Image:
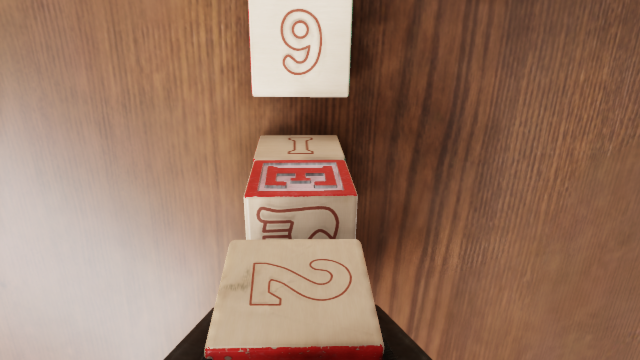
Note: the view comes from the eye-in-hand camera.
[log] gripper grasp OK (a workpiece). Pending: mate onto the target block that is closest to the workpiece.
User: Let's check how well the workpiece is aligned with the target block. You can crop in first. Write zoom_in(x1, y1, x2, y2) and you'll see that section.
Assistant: zoom_in(130, 100, 390, 360)
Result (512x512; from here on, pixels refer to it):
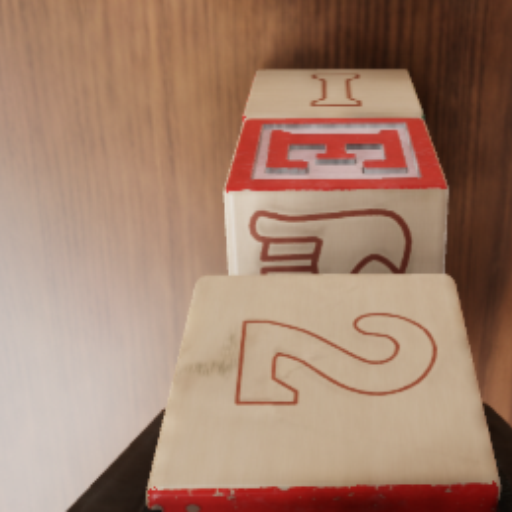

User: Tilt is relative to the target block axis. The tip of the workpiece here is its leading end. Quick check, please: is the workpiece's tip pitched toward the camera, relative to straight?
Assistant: Yes

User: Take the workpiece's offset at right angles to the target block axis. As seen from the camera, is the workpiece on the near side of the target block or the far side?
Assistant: far

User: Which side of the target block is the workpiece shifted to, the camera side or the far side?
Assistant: The far side, 5 mm.

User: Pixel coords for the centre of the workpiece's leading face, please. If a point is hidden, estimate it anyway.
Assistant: (326, 369)

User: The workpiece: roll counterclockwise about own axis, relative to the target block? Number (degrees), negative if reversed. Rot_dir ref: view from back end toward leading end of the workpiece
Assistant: -1

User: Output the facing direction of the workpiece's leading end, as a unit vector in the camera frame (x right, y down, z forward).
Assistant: [-0.05, -0.47, 0.88]

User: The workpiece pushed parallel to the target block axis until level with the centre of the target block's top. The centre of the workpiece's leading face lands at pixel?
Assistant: (326, 319)

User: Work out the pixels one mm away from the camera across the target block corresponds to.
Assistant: 6.4

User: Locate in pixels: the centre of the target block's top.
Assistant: (337, 290)

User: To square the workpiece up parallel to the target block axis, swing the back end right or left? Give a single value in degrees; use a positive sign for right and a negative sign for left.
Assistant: 0

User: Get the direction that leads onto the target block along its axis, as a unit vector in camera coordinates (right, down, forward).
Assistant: [-0.06, -0.36, 0.93]

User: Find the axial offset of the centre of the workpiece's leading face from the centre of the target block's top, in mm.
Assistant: 11 mm

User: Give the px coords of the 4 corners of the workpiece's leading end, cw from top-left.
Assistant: (194, 272), (455, 270), (438, 452), (211, 456)

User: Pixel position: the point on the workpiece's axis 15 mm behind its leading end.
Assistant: (325, 466)
